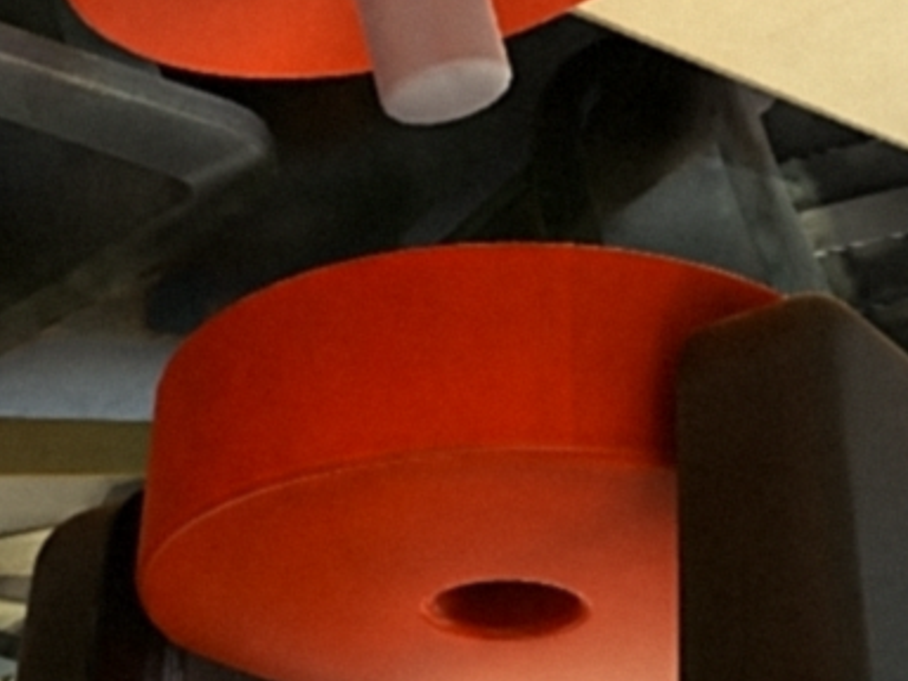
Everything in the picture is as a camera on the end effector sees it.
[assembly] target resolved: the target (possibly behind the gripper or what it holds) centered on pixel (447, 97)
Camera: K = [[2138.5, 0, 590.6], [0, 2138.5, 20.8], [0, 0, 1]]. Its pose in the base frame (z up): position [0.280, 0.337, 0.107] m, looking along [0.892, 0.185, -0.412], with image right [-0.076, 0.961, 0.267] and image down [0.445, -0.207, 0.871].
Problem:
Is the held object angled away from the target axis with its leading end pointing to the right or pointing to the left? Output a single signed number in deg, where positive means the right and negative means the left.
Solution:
14.0
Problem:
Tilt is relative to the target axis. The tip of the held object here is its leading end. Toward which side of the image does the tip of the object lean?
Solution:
Right
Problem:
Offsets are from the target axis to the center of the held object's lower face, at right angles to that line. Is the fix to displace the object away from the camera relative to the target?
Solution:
No
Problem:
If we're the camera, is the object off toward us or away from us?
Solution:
away from us
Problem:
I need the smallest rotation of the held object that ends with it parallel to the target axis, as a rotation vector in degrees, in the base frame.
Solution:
[-15, 9, 0]
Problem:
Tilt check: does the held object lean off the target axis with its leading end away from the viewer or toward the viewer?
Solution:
away
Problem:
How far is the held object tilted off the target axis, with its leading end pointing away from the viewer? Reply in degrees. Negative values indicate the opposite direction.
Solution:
11.0
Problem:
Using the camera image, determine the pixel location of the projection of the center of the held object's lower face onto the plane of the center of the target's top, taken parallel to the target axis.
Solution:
(451, 161)
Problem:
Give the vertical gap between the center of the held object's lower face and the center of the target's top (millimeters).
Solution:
14.6
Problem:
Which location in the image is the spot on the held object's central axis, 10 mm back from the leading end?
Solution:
(517, 602)
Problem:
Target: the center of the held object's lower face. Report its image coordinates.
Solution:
(518, 414)
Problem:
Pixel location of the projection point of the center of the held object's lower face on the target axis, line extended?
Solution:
(520, 365)
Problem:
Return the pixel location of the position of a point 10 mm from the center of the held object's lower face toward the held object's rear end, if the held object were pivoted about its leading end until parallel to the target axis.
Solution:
(569, 604)
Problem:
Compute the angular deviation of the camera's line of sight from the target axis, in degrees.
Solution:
66.6
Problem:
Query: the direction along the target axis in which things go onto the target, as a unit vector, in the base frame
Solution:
[0.00, 0.00, -1.00]
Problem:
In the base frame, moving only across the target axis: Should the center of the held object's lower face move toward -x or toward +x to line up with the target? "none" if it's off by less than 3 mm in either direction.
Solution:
-x
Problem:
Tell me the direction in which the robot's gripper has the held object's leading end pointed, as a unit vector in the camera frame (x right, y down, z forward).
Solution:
[-0.01, -0.82, 0.58]
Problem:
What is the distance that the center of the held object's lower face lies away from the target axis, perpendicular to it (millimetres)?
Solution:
8.7
